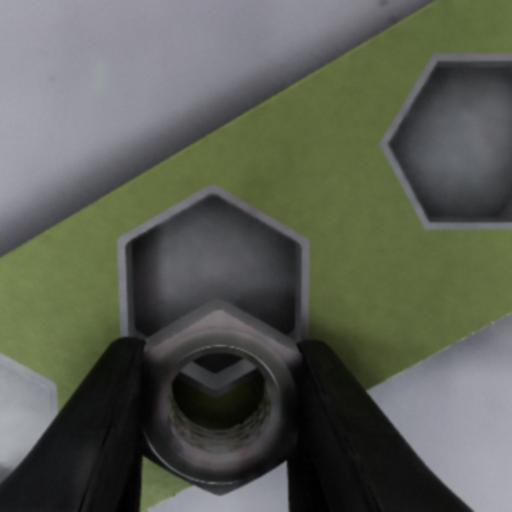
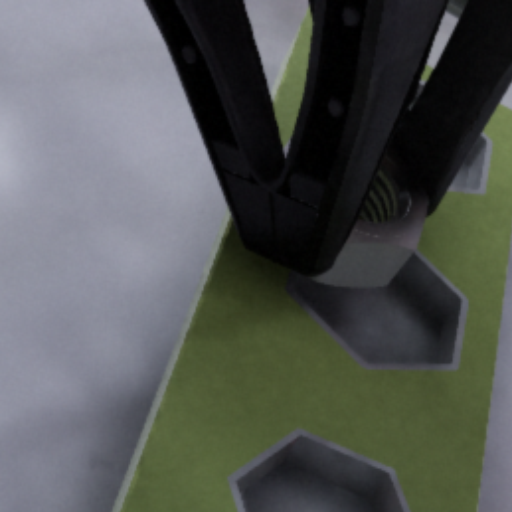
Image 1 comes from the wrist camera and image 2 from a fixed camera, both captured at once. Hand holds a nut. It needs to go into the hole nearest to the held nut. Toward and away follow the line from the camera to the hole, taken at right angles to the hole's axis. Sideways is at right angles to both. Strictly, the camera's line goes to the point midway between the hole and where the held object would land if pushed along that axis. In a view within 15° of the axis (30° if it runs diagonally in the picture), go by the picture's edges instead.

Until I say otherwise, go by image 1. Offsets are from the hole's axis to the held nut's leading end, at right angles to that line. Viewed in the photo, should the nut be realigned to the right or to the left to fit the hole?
Left
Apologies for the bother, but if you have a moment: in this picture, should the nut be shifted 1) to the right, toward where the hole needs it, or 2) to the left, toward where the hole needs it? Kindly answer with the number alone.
2
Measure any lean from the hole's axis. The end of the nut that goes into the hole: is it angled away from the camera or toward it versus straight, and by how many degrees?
Away from the camera, 4.6°
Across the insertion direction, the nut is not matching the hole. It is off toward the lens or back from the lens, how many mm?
Back from the lens, 13 mm.
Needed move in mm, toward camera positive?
13 mm
